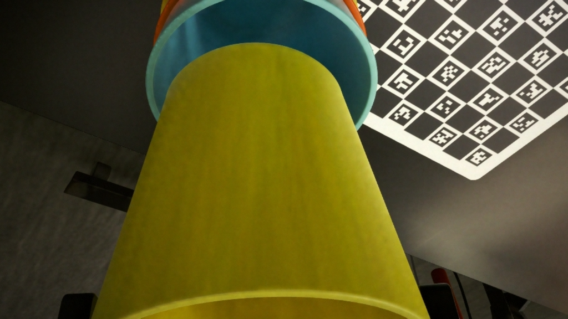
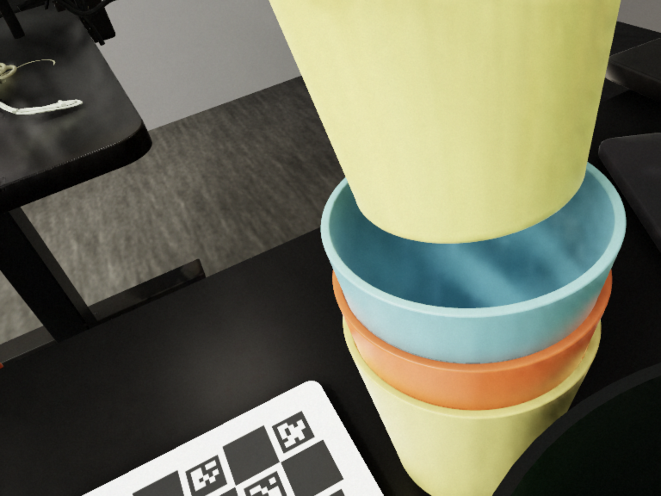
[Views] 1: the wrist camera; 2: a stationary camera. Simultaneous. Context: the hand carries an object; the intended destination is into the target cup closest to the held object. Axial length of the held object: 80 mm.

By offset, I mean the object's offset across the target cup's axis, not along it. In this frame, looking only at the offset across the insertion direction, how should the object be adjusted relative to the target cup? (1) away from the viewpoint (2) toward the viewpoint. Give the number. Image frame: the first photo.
2
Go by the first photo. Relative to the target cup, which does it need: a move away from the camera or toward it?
toward
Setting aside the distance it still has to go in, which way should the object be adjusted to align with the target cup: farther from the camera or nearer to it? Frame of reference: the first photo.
Nearer
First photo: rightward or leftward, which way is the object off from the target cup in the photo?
leftward
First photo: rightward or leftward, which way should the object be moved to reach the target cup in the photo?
rightward
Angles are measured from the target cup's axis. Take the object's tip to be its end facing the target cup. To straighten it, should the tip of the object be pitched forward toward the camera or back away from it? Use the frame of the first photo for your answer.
The tip should be pitched back away from the camera.
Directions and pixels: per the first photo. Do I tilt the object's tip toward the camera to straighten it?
No.
